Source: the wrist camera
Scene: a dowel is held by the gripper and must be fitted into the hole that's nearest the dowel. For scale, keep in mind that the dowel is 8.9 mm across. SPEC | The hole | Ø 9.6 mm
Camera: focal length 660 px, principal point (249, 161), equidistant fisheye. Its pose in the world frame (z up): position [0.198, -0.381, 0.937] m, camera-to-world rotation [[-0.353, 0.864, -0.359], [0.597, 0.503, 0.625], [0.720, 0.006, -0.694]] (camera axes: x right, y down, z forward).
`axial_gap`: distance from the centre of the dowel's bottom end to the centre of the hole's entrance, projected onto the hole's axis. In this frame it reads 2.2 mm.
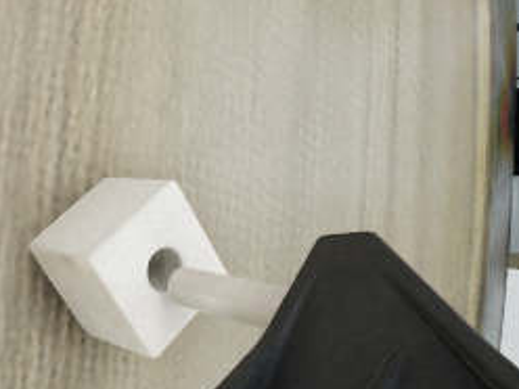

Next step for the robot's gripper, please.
Shift the dowel 0.0027 m up in the image and 0.0034 m toward the camera. Then slide it straight in.
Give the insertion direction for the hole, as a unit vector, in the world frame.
[0.00, 0.00, -1.00]
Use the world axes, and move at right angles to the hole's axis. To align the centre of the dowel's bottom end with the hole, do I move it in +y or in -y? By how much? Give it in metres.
0.0040 m -y
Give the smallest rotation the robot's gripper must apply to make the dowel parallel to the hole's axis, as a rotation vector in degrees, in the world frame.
[0, -1, 0]
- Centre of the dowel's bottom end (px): (182, 286)
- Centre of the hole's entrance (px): (166, 270)
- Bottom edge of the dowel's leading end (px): (177, 305)
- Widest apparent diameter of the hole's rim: 46 px
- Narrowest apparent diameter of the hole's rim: 35 px
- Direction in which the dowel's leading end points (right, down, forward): [-0.71, -0.02, 0.70]
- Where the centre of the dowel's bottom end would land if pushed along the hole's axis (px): (175, 284)
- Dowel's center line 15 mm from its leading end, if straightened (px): (229, 296)
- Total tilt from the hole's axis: 1 deg
